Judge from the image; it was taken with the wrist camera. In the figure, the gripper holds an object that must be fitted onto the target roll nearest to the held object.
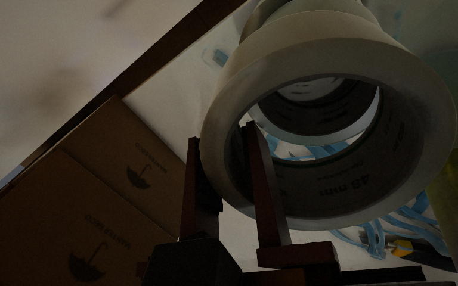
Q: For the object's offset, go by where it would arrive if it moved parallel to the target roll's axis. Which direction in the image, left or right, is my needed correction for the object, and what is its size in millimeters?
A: Right, 3.9 mm
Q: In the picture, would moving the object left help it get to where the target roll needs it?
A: No
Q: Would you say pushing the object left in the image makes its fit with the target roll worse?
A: Yes
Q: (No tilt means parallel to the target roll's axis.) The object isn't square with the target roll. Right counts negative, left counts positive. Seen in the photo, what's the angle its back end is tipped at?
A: -9°
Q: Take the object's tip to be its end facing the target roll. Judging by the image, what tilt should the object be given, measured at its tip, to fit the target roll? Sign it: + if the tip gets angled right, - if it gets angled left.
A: 9°
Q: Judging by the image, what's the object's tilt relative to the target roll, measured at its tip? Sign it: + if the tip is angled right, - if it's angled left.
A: -9°
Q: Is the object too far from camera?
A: No
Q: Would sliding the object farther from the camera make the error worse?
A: No
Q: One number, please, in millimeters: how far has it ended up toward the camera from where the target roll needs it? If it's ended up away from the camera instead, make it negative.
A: +8.2 mm
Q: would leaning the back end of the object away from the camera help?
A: yes
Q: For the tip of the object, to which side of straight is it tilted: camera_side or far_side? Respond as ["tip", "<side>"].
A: ["tip", "far_side"]
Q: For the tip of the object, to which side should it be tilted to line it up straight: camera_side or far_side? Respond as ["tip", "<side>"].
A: ["tip", "camera_side"]
